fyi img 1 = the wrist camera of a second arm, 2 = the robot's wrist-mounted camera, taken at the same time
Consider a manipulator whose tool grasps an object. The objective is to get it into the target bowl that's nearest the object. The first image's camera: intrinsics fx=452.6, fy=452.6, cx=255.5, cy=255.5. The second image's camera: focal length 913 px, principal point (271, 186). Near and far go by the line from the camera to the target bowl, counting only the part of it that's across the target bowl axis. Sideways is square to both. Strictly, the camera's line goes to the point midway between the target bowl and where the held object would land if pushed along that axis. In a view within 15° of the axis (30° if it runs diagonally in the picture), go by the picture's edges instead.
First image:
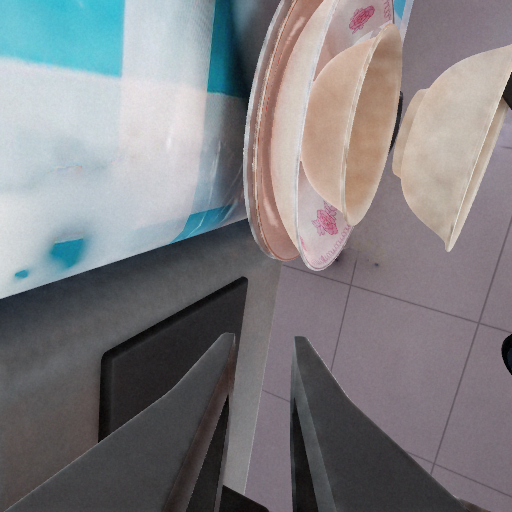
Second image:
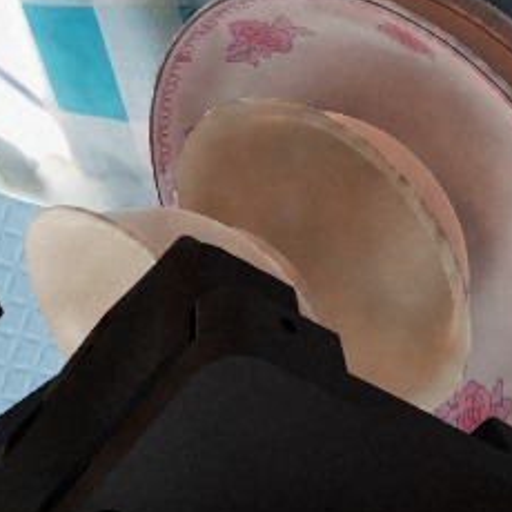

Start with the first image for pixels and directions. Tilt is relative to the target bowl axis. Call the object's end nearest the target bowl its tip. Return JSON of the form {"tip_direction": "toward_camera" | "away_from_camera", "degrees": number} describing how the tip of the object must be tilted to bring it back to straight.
{"tip_direction": "toward_camera", "degrees": 3}

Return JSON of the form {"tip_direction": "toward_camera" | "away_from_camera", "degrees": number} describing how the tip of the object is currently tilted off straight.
{"tip_direction": "away_from_camera", "degrees": 3}

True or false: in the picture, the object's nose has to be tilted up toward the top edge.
False

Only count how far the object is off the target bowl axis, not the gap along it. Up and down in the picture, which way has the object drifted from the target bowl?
Up

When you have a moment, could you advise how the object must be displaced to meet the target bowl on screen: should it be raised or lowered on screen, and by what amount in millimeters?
Lowered, 1.1 mm

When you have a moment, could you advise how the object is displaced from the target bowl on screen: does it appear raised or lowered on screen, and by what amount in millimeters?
Raised, 1.1 mm
